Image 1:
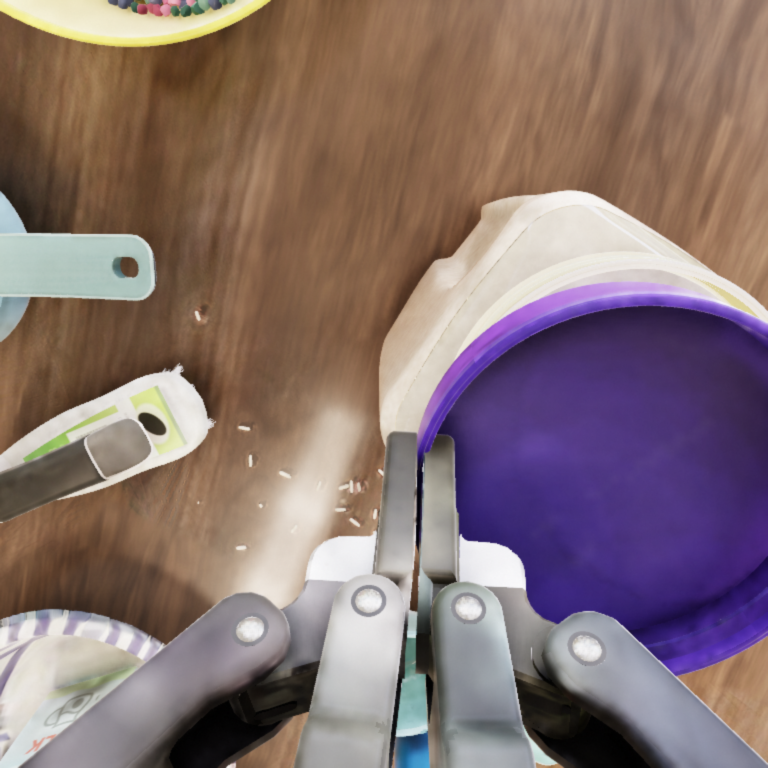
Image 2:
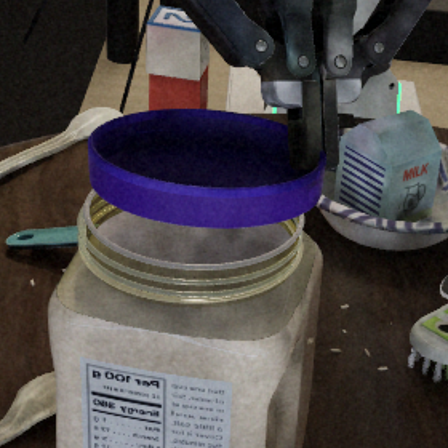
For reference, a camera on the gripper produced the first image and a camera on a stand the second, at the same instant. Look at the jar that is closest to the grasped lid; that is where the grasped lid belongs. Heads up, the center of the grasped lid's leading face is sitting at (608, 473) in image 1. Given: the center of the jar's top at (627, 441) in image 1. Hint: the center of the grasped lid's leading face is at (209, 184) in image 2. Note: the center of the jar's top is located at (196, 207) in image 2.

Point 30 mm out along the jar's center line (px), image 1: (679, 489)
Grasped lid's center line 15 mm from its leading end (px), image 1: (627, 506)
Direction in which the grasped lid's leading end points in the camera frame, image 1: [0.05, -0.34, 0.94]
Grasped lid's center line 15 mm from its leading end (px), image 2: (210, 150)
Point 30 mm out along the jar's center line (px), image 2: (199, 142)
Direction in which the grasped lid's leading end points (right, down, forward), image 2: [-0.15, 0.90, 0.41]
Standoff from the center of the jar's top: 7 mm
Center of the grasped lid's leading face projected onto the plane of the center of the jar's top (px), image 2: (208, 199)
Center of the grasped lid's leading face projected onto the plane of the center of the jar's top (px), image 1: (598, 462)
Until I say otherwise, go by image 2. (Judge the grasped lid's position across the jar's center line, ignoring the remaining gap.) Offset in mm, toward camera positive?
-7 mm
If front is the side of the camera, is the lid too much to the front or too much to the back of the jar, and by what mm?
Too much to the back, 7 mm.
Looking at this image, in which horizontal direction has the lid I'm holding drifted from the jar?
To the right.
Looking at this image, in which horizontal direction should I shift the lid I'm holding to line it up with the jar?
To the left.
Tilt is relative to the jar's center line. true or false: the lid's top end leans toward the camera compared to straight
false
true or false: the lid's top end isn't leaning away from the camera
false
